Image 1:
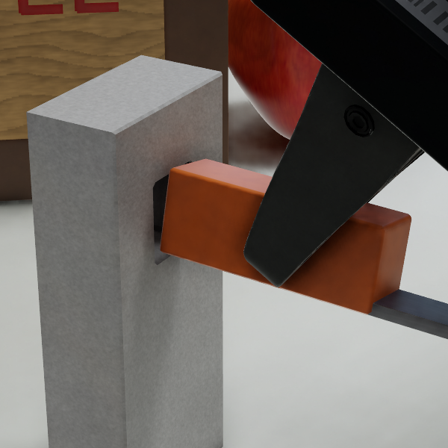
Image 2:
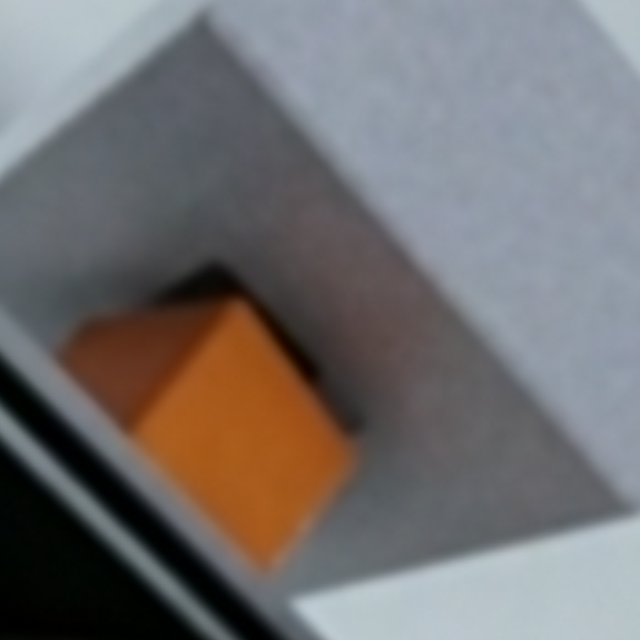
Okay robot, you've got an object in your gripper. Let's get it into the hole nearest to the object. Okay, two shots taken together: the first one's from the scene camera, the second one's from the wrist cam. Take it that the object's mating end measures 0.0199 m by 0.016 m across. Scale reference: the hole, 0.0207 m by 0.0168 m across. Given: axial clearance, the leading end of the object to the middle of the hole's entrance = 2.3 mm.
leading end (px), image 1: (180,204)
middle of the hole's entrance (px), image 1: (174,212)
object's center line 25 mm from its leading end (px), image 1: (276,231)
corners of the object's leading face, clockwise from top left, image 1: (167,167), (204,157), (193,239), (156,252)
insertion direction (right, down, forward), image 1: [-0.87, -0.24, 0.43]
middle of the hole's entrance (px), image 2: (225,376)
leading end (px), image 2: (222,383)
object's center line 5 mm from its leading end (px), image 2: (183,430)
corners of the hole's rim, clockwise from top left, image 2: (90,330), (219,256), (373,427), (230,479)
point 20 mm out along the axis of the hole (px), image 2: (71,564)
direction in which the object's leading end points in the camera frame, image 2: [0.60, -0.75, 0.28]
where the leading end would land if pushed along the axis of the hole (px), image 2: (239,362)
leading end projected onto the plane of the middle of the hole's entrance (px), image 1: (172,202)
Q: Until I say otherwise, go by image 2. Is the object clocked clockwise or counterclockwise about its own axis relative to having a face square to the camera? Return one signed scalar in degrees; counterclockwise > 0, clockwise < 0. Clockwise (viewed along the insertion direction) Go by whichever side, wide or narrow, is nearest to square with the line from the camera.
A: -25.8
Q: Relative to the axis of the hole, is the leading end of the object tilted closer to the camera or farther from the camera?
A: closer
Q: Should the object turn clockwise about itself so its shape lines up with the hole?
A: no
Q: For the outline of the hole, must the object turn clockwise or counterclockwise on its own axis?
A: counterclockwise
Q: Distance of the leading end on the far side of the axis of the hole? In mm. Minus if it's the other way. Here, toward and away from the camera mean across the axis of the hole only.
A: -2.9
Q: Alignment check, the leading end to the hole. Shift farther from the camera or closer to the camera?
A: farther
